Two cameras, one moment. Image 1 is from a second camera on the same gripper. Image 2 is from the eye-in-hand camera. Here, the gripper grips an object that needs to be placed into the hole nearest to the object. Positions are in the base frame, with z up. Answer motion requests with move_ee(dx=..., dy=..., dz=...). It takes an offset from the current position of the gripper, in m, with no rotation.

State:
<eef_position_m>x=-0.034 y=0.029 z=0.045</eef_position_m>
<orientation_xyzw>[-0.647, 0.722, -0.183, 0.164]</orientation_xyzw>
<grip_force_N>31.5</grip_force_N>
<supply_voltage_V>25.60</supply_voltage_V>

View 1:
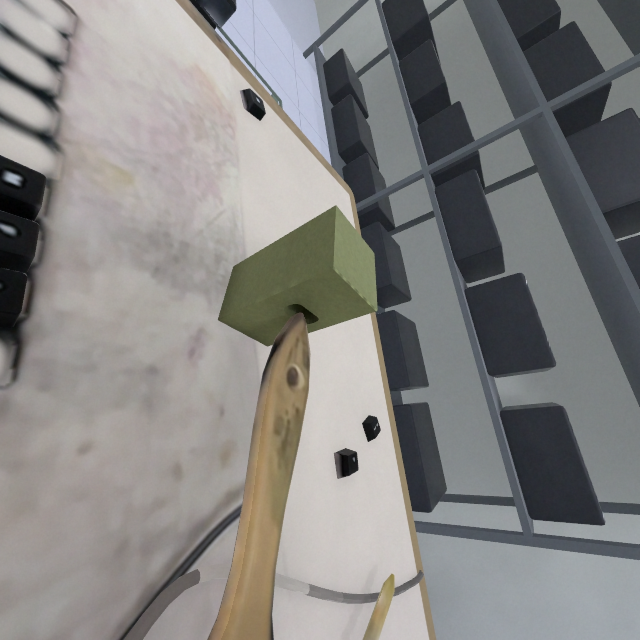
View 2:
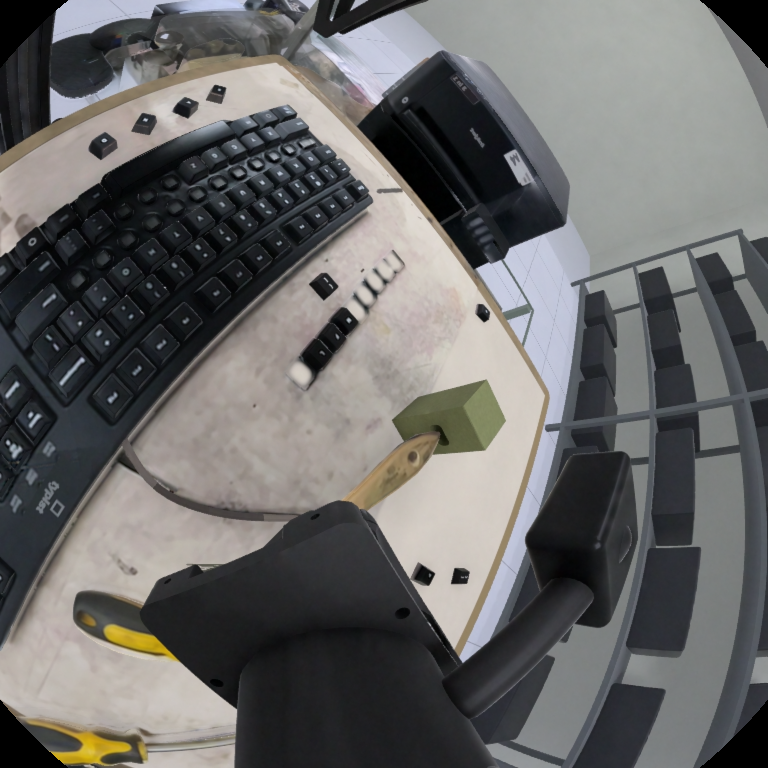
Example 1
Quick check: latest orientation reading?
[-0.647, 0.722, -0.183, 0.164]
